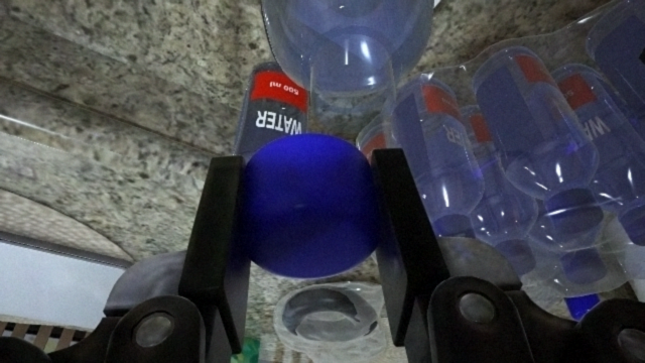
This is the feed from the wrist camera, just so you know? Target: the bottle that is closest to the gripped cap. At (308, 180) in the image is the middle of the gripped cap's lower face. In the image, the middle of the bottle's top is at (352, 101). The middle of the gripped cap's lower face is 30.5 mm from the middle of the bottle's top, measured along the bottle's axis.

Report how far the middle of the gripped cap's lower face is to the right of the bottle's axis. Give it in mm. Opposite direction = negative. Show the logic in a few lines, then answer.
Leading end at (308, 180), bottle at (352, 101)
Gap along the axis ≈ 30.5 mm
Pushed straight on, it lands at (311, 101)
Its miss has a component of 41.1 px to the left
Scale that way ≈ 3.4 px/mm
Offset = 41.1 / 3.4 = 12.1 mm
Answer: -12.1
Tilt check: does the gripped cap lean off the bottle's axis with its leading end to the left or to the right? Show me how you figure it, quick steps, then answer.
Leading end at (308, 180)
20 mm back along its center line: (312, 251)
If it were straight, that would be at (305, 253)
The difference has a component of 7.2 px to the right
At about 4.76 px/mm, that's 7.2 / 4.76 = 1.5 mm
Its back end leans asin(1.5 / 20) = 4° that way, so its leading end points to the left
Answer: Left
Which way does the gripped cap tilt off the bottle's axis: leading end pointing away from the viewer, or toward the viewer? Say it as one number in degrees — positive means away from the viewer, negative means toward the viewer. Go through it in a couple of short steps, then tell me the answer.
If it were straight, the gripped cap would be seen about 50° from end-on
It's seen about 48° from end-on
Its back end leans 50 - 48 = 2° toward the viewer, so its leading end points away from the viewer
Answer: 2
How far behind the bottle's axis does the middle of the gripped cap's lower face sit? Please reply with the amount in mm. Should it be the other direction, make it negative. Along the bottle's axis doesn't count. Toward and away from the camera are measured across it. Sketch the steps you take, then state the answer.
Leading end at (308, 180), bottle at (352, 101)
Gap along the axis ≈ 30.5 mm
Pushed straight on, it lands at (311, 101)
Its miss has a component of 1.5 px toward the viewer
Scale that way ≈ 2.72 px/mm
Offset = 1.5 / 2.72 = 0.6 mm
Answer: -0.6
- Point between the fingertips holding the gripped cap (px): (308, 181)
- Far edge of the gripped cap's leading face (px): (311, 218)
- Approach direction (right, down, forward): [0.01, -0.77, 0.64]
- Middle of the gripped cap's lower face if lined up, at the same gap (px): (357, 181)
